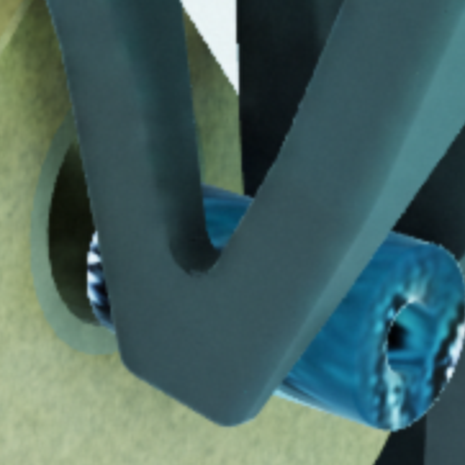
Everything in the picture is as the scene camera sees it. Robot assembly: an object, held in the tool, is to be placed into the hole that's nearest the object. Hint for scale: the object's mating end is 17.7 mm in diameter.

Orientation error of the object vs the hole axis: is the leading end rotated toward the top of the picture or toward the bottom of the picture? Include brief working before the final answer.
Leading end at [139, 252]
30 mm back along its center line: [388, 331]
If it were straight, that would be at [400, 307]
The difference has a component of 25.2 px toward the bottom of the picture
At about 10.77 px/mm, that's 25.2 / 10.77 = 2.3 mm
Its rear end leans asin(2.3 / 30) = 4° that way, so its leading end points toward the top of the picture
So: up
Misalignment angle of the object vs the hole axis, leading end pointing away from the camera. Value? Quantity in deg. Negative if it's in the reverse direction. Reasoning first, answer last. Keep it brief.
If it were straight, the object would be seen about 56° from end-on
It's seen about 54° from end-on
Its rear end leans 56 - 54 = 2° nearer to the camera, so its leading end points further from the camera
So: +2
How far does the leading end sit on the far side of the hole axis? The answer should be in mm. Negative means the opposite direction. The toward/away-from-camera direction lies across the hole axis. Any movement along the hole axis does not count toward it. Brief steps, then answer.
Leading end at [139, 252], hole at [119, 210]
Gap along the axis ≈ 1.4 mm
Pushed straight in, it lands at [127, 249]
Its miss has a component of 16.4 px further from the camera
Scale that way ≈ 5.93 px/mm
Offset = 16.4 / 5.93 = 2.8 mm
So: +2.8
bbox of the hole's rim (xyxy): [47, 93, 188, 325]
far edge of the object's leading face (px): [188, 262]
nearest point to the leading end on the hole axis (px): [131, 212]
